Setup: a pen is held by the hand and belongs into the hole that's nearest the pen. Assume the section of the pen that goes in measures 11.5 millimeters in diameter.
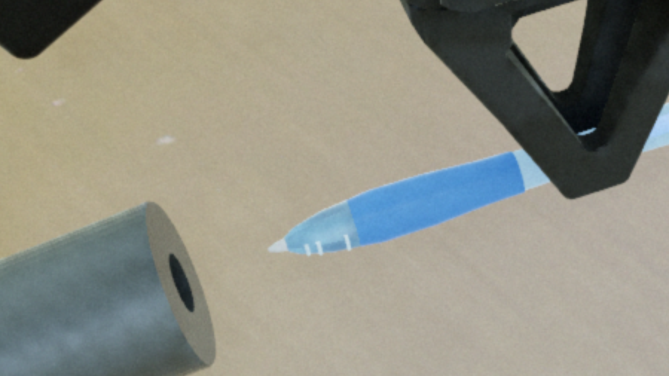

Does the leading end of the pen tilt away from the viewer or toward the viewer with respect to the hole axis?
toward

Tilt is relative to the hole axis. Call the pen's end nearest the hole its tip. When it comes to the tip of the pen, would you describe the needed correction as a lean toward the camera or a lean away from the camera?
Away

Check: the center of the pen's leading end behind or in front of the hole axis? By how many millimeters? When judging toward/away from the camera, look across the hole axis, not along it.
6.4 mm behind

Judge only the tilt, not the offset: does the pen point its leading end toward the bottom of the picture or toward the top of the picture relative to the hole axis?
up

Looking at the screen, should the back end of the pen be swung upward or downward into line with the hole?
upward

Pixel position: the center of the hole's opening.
[181, 282]

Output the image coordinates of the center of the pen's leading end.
[268, 250]

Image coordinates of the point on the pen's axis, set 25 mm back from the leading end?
[380, 214]

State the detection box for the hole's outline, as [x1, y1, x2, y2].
[168, 253, 194, 312]

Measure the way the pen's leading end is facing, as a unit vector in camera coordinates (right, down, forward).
[-0.95, 0.29, -0.06]

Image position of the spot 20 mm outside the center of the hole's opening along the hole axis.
[269, 248]

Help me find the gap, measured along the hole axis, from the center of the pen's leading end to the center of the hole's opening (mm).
18.6

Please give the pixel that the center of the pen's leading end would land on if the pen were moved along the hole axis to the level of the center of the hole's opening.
[187, 281]
